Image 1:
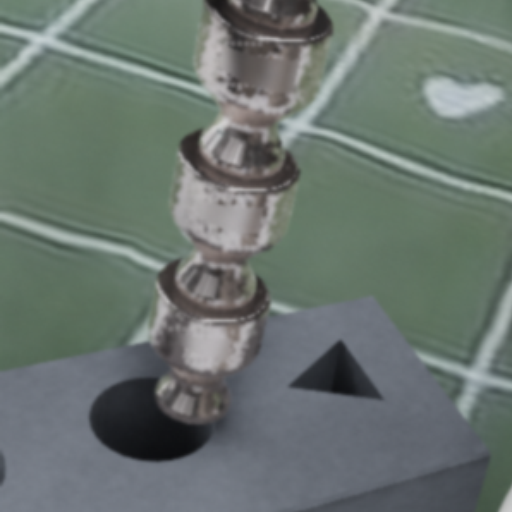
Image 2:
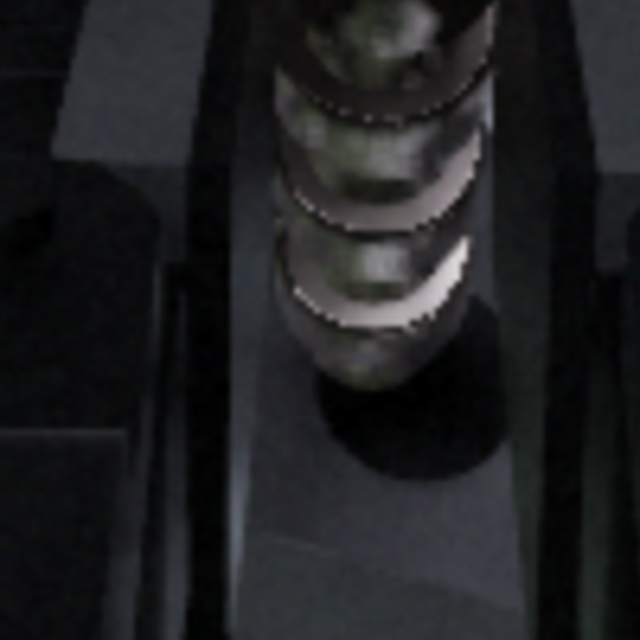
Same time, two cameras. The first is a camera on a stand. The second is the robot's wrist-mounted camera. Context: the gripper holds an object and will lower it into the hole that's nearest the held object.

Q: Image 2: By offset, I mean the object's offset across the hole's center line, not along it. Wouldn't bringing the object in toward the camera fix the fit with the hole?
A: Yes
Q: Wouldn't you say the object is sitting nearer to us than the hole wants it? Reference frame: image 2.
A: No
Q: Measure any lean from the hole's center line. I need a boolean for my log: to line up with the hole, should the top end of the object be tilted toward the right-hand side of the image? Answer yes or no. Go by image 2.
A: yes
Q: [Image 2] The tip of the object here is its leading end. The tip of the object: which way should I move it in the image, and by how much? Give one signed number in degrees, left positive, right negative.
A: 5°
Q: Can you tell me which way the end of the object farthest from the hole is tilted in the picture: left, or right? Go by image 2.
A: Left
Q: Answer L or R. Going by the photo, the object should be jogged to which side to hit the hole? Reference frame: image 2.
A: R
